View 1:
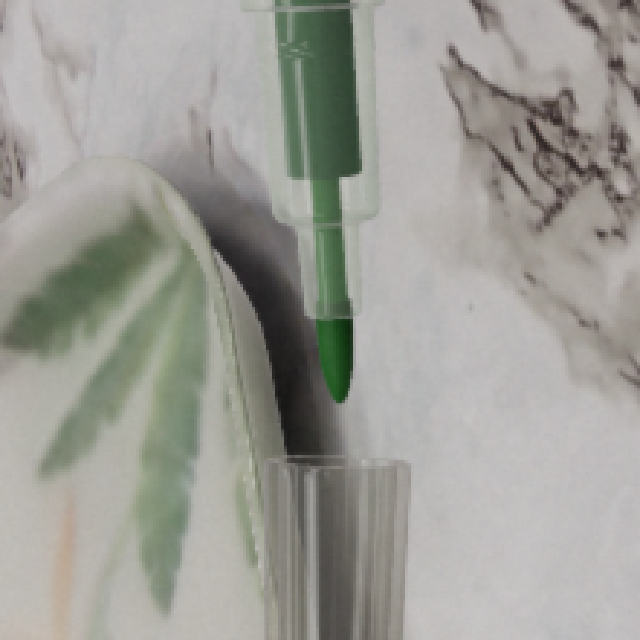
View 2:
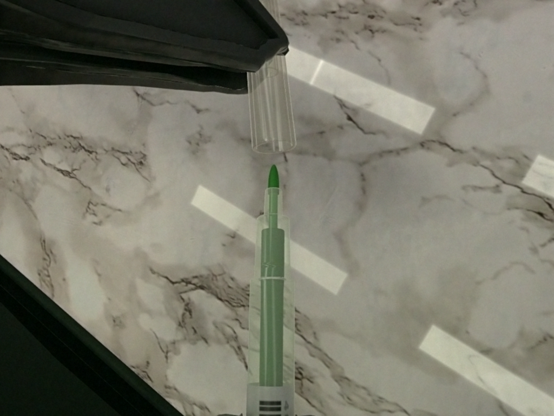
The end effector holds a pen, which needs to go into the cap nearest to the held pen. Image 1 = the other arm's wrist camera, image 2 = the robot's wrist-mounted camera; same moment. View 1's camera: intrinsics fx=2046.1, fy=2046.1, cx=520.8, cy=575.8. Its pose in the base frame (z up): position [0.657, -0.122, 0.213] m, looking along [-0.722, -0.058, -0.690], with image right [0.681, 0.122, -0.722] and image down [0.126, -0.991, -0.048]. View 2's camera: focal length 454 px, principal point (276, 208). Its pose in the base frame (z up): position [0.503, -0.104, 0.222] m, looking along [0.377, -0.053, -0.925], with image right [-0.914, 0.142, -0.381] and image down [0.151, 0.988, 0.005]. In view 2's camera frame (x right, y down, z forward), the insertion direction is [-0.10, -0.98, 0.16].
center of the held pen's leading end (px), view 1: (340, 403)
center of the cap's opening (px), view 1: (337, 462)
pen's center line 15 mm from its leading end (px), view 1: (325, 188)
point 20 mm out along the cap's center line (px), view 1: (345, 176)
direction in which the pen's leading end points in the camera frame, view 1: [0.04, 0.96, 0.28]
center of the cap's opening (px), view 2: (274, 147)
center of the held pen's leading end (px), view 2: (273, 164)
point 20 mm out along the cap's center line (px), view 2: (282, 231)
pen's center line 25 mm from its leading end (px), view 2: (272, 270)
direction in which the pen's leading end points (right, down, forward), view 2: [0.01, -0.96, 0.28]
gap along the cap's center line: 4 mm
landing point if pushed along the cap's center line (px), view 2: (272, 147)
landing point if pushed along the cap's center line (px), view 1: (338, 462)
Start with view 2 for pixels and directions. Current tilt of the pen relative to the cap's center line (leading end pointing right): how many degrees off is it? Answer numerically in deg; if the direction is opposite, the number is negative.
6
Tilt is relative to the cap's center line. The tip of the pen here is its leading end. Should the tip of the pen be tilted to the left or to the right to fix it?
The tip should be tilted to the left.
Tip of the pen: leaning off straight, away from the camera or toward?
Away
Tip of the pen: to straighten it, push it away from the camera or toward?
Toward
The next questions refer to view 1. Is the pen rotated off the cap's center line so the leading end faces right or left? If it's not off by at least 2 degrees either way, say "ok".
right
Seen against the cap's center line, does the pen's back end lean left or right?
left
